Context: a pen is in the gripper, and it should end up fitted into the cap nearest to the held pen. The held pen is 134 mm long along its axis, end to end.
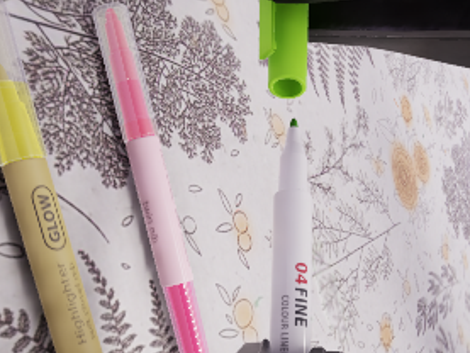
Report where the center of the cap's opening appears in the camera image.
(287, 87)
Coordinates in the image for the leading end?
(294, 118)
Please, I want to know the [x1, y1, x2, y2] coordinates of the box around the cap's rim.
[272, 78, 301, 96]
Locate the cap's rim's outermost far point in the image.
(287, 96)
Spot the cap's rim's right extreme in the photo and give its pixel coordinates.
(301, 87)
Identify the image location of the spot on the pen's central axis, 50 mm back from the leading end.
(290, 292)
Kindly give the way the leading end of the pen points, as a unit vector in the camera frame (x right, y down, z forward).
[0.03, -0.96, 0.28]
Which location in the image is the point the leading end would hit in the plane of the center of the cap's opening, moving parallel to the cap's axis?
(294, 79)
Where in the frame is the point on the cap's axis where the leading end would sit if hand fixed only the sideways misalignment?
(286, 125)
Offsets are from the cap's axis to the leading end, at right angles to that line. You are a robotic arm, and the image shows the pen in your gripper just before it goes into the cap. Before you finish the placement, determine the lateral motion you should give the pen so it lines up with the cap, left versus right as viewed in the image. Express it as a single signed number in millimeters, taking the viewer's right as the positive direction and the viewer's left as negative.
-2.1 mm
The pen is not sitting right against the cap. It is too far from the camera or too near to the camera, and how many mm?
Too near to the camera, by 3.7 mm.
